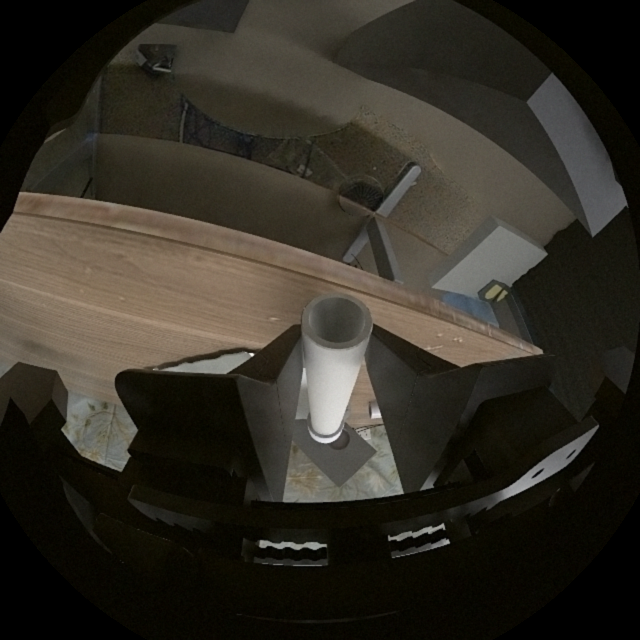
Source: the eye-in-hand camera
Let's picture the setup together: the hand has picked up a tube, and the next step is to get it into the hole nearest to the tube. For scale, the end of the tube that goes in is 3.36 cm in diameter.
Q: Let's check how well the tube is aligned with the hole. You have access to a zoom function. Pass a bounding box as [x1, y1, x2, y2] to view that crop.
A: [260, 370, 360, 470]
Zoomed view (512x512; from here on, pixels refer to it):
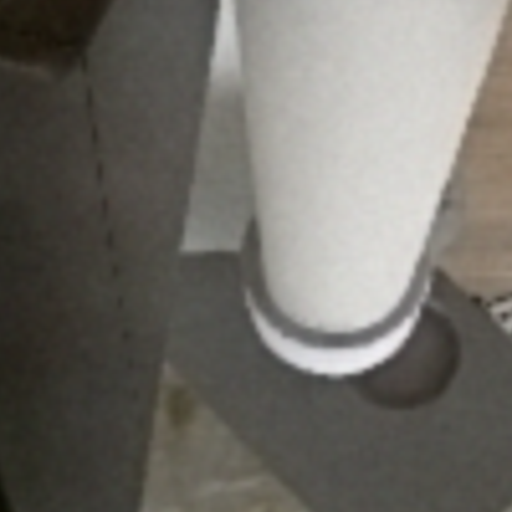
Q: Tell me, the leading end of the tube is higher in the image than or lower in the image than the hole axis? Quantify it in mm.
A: 3.8 mm higher
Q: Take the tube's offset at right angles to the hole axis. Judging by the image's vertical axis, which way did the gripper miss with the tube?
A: Up
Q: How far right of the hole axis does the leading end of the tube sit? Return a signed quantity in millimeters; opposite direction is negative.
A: -8.8
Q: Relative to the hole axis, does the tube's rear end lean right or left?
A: Right
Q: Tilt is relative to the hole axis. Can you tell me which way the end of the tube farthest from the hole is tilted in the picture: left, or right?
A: Right
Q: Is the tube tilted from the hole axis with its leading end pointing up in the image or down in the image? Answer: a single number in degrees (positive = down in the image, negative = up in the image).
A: 5
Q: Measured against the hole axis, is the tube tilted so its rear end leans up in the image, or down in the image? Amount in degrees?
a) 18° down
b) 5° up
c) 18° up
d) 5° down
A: b
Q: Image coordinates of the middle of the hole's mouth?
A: [400, 351]
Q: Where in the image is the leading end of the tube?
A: [334, 292]
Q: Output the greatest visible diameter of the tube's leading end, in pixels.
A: 171
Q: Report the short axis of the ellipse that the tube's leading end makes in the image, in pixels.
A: 162
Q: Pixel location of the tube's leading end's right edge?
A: [420, 292]
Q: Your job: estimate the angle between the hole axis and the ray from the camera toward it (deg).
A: 4
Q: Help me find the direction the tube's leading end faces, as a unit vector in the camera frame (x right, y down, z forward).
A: [0.00, 0.59, 0.80]
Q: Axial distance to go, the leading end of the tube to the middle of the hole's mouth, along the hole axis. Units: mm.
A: Hard to tell from nearly end-on: about 92 to 131 mm. A side view would help.
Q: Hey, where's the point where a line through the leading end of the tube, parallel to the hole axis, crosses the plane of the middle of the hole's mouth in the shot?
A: [369, 339]
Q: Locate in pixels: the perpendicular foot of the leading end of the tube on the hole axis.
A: [379, 310]
